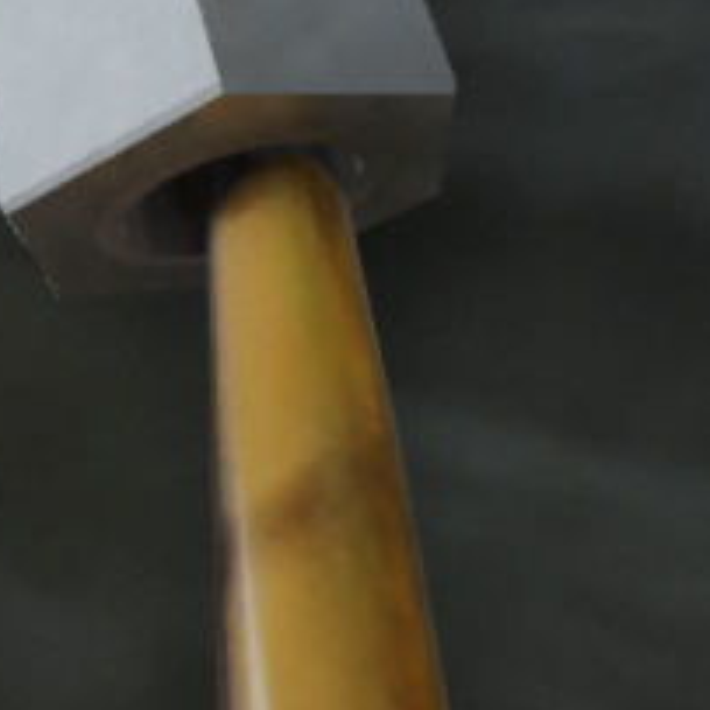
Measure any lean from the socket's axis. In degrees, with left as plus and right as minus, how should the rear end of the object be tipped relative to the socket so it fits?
-7.9°

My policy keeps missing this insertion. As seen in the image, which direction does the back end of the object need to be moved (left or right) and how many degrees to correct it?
Right, 7.9 degrees

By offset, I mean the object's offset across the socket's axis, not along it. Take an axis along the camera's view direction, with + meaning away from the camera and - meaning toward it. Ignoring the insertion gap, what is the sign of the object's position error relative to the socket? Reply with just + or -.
-

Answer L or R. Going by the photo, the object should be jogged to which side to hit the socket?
L

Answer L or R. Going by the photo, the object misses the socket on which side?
R

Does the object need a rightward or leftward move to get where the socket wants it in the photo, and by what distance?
Leftward, 1.9 mm

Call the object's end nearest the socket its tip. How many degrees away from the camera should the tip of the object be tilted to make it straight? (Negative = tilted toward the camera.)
-18.5°
